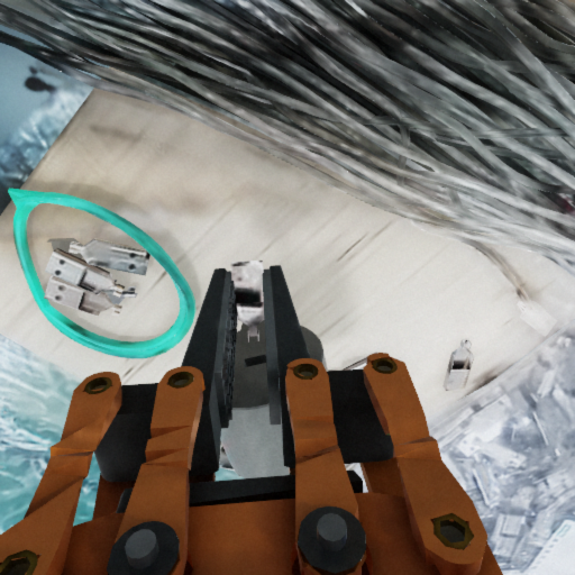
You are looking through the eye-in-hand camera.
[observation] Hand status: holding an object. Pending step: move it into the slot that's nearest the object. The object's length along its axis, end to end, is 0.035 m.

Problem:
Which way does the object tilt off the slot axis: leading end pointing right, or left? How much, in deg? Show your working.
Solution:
Leading end at (253, 338)
30 mm back along its center line: (247, 275)
If it were straight, that would be at (233, 277)
The difference has a component of 14.0 px right
At about 2.61 px/mm, that's 14.0 / 2.61 = 5.4 mm
Its tail end leans asin(5.4 / 30) = 10° that way, so its leading end points left
=> Left, 10 degrees

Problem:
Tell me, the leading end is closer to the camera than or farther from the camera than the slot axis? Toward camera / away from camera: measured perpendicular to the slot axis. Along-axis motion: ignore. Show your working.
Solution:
Leading end at (253, 338), slot at (259, 359)
Gap along the axis ≈ 9.8 mm
Pushed straight in, it lands at (259, 356)
Its miss has a component of 2.8 px farther from the camera
Scale that way ≈ 1.42 px/mm
Offset = 2.8 / 1.42 = 2.0 mm
=> Farther
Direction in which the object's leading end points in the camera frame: [0.04, 0.87, 0.49]
